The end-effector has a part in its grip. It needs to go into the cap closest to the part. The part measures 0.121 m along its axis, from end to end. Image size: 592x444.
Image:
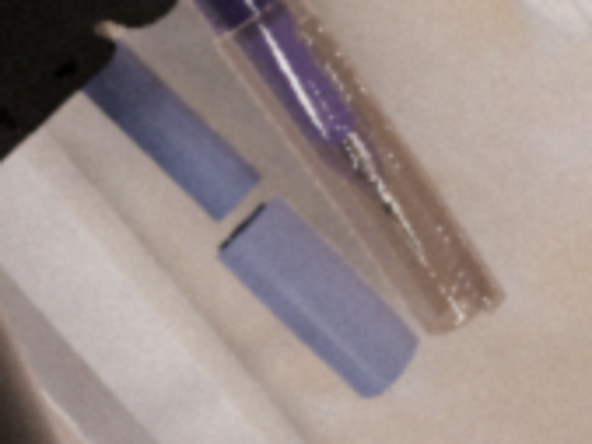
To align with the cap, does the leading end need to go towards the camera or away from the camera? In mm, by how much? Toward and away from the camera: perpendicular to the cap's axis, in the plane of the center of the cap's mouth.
Can't tell exactly from this view: probably between 23.0 mm towards and 5.0 mm away. A closer look or another angle would help.
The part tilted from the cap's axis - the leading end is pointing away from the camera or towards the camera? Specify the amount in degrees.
away, 0.5 degrees
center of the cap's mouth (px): [242, 226]
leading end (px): [240, 199]
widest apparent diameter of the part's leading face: 66 px
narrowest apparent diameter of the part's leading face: 4 px
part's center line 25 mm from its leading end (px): [109, 72]
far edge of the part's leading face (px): [238, 198]
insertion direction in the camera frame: [0.71, 0.70, -0.11]
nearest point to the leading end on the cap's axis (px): [227, 211]
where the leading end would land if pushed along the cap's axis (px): [255, 214]
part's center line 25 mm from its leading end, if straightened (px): [110, 72]
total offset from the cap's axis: 3.0 mm
